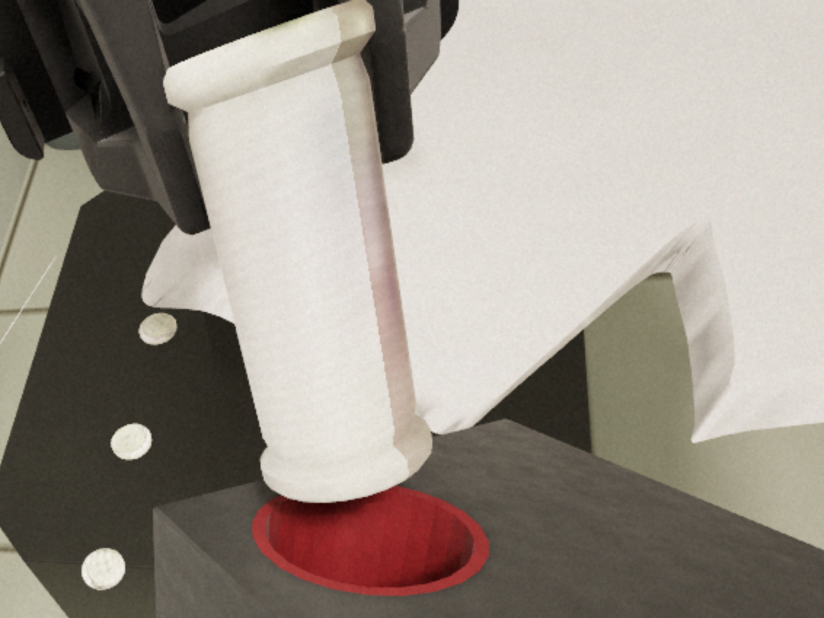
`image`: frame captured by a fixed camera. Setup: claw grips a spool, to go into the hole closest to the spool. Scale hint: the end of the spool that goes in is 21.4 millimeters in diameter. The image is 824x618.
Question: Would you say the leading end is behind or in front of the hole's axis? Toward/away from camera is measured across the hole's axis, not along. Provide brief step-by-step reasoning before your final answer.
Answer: Leading end at (346, 464), hole at (366, 531)
Gap along the axis ≈ 9.2 mm
Pushed straight in, it lands at (339, 526)
Its miss has a component of 2.9 px away from the viewer
Scale that way ≈ 3.55 px/mm
Offset = 2.9 / 3.55 = 0.8 mm
=> Behind

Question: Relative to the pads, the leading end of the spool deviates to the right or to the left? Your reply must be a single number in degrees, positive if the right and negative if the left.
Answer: -3

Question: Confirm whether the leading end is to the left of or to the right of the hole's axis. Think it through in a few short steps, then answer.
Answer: Leading end at (346, 464), hole at (366, 531)
Gap along the axis ≈ 9.2 mm
Pushed straight in, it lands at (339, 526)
Its miss has a component of 27.7 px to the left
Scale that way ≈ 7.6 px/mm
Offset = 27.7 / 7.6 = 3.6 mm
=> Left

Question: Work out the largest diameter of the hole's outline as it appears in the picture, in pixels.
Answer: 211

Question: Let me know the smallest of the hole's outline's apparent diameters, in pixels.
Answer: 99

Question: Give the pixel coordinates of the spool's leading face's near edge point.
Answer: (340, 504)

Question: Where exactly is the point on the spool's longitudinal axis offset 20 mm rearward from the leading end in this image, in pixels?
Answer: (318, 315)

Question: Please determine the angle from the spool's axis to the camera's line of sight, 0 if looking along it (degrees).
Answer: 65
